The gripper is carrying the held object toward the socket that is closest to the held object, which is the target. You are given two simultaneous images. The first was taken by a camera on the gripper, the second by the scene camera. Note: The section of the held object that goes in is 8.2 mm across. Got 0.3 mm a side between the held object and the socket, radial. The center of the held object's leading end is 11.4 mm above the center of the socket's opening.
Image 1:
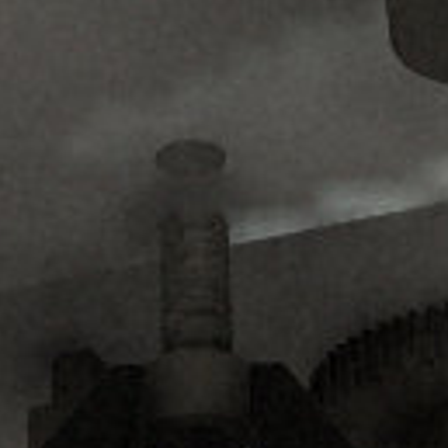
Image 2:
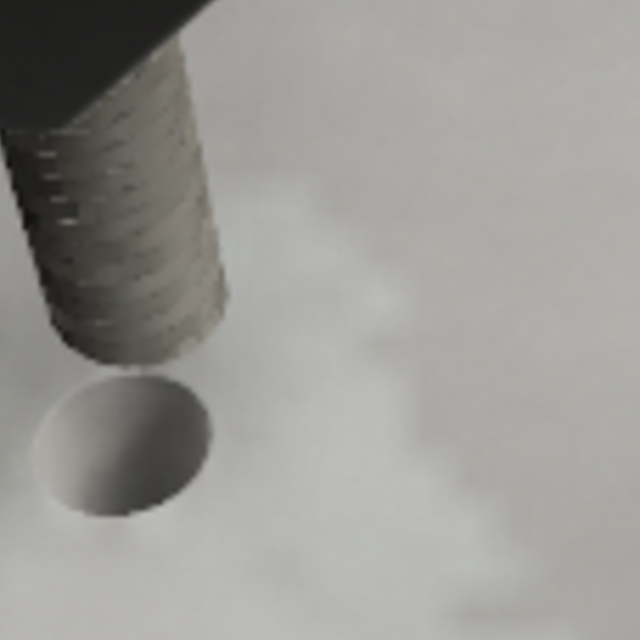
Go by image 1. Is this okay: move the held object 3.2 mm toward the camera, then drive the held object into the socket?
No. That move goes the wrong way. Move the held object 3.2 mm away from the camera. Then guide it straight in.
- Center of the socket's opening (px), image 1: [190, 161]
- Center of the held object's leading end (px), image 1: [194, 224]
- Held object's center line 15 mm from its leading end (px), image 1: [196, 333]
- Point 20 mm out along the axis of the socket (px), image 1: [195, 298]
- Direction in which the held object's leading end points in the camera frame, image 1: [-0.01, -0.77, 0.63]
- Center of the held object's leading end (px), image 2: [138, 305]
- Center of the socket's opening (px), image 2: [121, 441]
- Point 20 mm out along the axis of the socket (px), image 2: [35, 170]
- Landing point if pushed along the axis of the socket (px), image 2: [179, 450]
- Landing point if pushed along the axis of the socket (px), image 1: [191, 146]
